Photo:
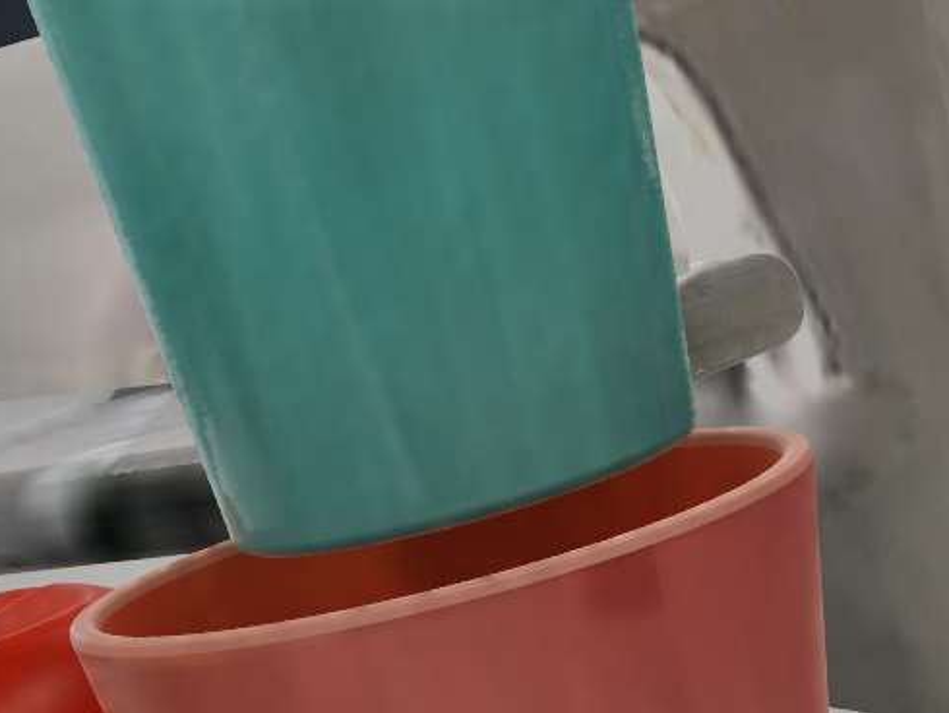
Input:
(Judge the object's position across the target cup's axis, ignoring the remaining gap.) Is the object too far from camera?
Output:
Yes
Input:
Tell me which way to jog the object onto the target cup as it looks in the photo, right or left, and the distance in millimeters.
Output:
Left, 3.1 millimeters
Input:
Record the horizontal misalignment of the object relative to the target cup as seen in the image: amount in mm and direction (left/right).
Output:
3.1 mm right
